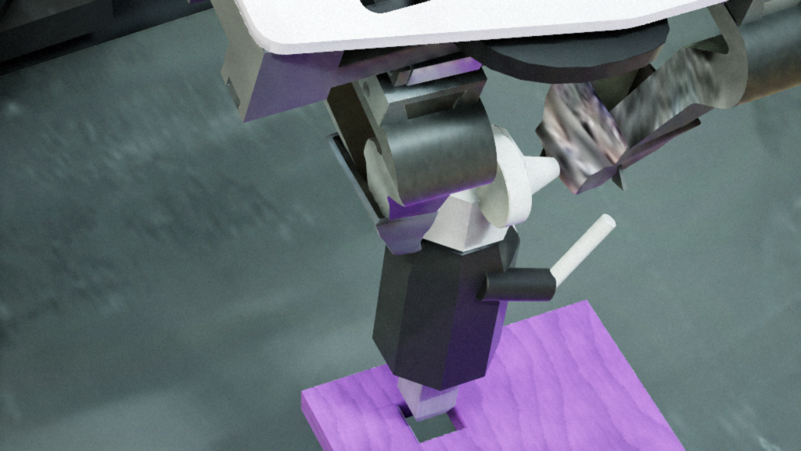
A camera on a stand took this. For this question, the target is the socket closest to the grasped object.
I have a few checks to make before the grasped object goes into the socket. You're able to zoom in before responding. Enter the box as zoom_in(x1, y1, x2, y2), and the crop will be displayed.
zoom_in(280, 221, 510, 451)
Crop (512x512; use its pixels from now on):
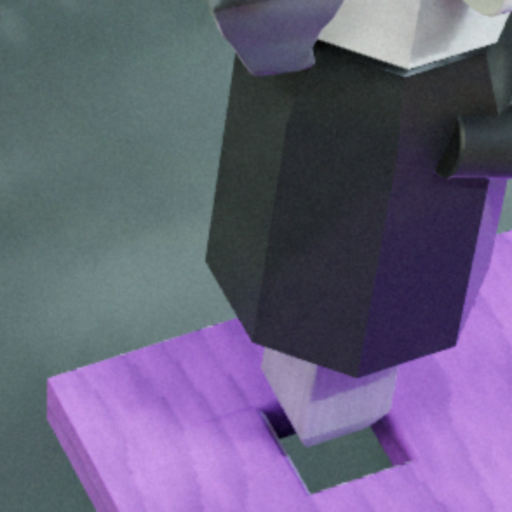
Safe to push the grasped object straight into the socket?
Not yet. Tilt the grasped object's top 4 degrees to the left and 2 degrees away from the viewer, pivoting on its leading end. Shift the grasped object 2 mm to the right and 1 mm toward the viewer. Then guide it straight in.
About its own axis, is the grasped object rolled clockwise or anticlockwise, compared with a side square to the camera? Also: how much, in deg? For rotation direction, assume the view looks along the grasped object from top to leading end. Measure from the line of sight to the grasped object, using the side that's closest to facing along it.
Anticlockwise, 34 degrees
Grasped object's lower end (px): [321, 412]
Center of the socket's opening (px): [338, 432]
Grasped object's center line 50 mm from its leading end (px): [377, 95]
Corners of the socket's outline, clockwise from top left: [262, 408], [366, 374], [415, 457], [309, 491]
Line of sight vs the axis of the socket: 39 degrees
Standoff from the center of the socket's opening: 2 mm
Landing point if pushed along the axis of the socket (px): [320, 423]
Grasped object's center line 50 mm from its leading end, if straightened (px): [343, 78]
